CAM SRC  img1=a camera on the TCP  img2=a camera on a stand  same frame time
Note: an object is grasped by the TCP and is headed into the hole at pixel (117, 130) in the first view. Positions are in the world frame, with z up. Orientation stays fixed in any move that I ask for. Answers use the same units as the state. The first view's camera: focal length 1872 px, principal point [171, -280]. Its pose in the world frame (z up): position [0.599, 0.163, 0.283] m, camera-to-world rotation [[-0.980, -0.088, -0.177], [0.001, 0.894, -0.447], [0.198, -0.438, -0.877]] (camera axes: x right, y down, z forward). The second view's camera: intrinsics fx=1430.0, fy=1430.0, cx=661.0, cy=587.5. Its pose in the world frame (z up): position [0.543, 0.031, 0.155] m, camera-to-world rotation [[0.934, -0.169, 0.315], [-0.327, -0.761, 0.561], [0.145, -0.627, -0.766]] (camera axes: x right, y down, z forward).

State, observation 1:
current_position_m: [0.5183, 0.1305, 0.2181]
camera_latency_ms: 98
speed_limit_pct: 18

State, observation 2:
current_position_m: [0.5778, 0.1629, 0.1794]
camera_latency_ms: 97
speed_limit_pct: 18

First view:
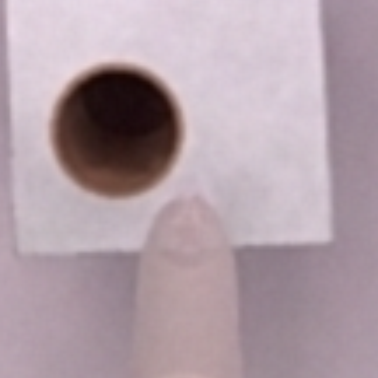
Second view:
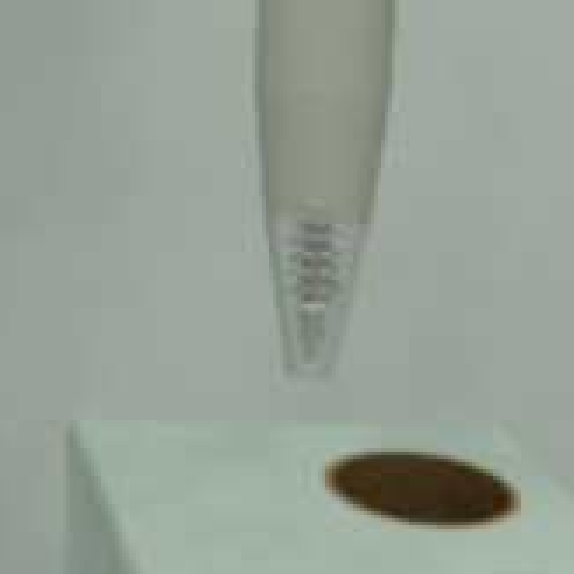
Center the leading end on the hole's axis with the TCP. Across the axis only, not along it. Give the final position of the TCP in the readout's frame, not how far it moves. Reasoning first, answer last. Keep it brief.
Now at [0.5778, 0.1629, 0.1794]
Move by [0.0086, -0.0053, 0.0004]
x: 0.5778 + 0.0086 = 0.5864
y: 0.1629 - 0.0053 = 0.1576
z: 0.1794 + 0.0004 = 0.1798
Answer: [0.5864, 0.1576, 0.1798]
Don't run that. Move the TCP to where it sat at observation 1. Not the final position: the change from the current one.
[-0.0595, -0.0324, 0.0387]
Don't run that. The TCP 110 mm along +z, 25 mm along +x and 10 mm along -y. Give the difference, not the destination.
[0.0250, -0.0100, 0.1100]
